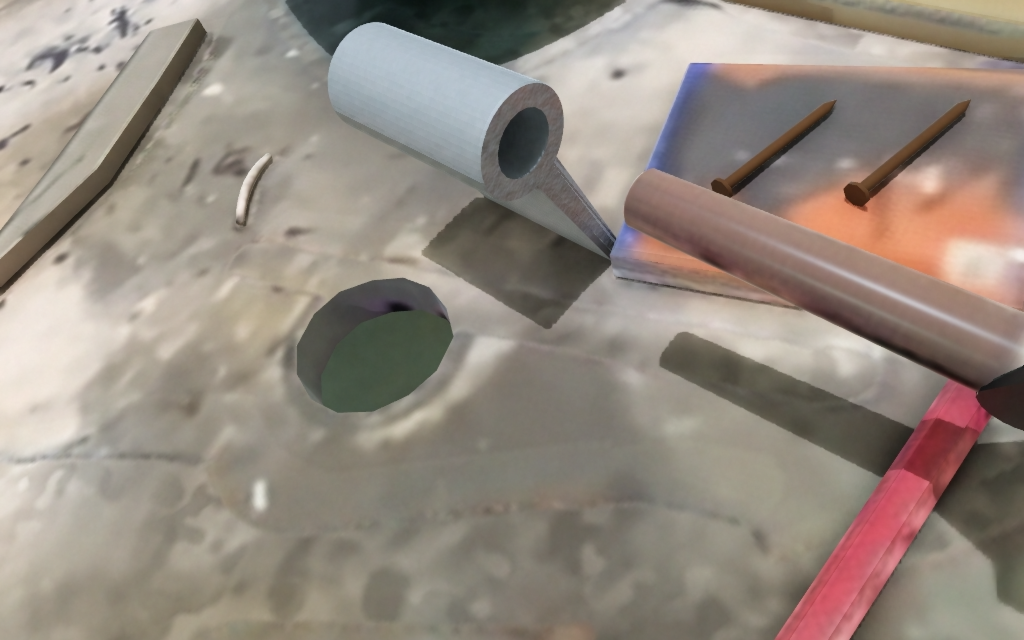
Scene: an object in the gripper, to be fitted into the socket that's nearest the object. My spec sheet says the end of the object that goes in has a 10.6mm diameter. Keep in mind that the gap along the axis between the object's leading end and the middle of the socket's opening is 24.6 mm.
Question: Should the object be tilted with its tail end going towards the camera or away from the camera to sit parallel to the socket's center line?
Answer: towards

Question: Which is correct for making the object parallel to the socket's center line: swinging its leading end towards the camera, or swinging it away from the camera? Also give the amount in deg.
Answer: 6° away
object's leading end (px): x=636, y=195
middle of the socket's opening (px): x=524, y=143
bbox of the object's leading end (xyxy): [619, 166, 653, 224]
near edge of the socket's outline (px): x=502, y=134
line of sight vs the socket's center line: 52°
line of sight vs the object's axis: 68°
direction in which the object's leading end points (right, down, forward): [-0.78, -0.44, 0.45]
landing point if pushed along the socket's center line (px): x=523, y=145
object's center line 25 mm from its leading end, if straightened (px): x=780, y=258
